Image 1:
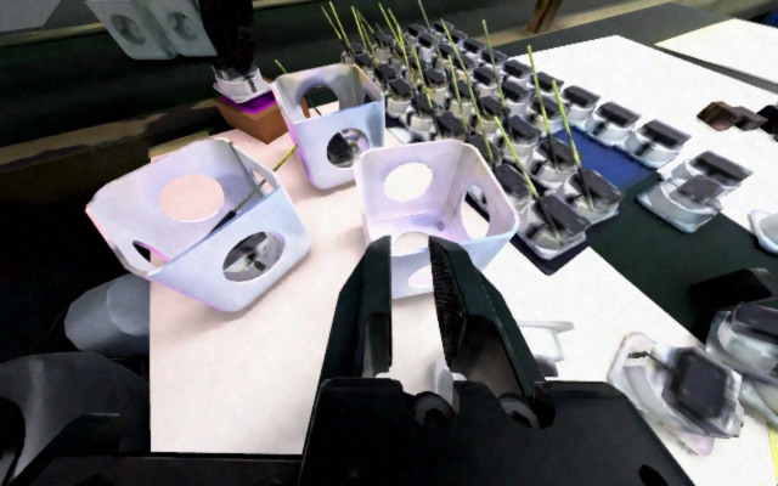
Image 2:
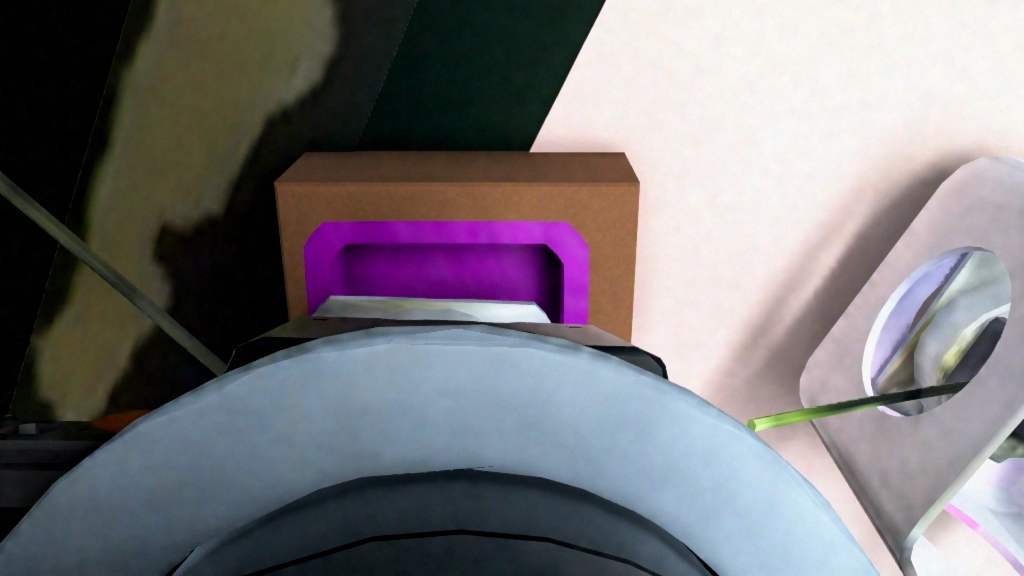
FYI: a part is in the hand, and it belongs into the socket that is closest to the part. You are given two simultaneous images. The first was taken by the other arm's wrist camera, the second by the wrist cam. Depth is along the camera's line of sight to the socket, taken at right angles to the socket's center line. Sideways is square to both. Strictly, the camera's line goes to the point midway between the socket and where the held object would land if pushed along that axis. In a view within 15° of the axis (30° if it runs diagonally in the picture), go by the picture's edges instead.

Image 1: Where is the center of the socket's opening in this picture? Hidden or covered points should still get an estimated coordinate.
[256, 95]

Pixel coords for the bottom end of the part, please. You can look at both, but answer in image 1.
[244, 88]

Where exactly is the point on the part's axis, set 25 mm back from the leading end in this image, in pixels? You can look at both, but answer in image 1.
[233, 63]

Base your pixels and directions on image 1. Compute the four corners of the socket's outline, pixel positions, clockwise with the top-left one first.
[225, 98], [258, 82], [286, 93], [253, 111]

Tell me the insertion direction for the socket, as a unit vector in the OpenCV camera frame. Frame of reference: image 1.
[0.00, 0.52, 0.85]

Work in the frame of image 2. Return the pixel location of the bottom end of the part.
[430, 395]

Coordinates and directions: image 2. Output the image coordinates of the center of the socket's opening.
[449, 344]

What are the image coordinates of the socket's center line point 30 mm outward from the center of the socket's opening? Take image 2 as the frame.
[437, 410]

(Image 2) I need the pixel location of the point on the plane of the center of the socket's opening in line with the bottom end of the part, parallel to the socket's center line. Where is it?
[434, 375]

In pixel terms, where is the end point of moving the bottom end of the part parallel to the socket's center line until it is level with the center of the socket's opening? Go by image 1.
[248, 97]

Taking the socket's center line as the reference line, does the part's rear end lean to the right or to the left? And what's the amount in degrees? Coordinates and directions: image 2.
right, 4°

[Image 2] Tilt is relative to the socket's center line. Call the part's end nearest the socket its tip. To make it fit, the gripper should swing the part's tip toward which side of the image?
Right

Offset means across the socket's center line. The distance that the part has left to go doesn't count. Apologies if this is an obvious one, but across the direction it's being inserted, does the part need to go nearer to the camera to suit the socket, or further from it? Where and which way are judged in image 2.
nearer

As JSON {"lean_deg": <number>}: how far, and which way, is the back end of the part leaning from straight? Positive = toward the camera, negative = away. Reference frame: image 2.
{"lean_deg": 2}

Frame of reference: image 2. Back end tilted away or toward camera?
toward

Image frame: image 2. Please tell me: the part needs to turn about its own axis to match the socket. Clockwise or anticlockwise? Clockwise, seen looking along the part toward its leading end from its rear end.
anticlockwise

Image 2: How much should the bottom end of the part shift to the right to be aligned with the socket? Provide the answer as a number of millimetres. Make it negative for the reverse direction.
2
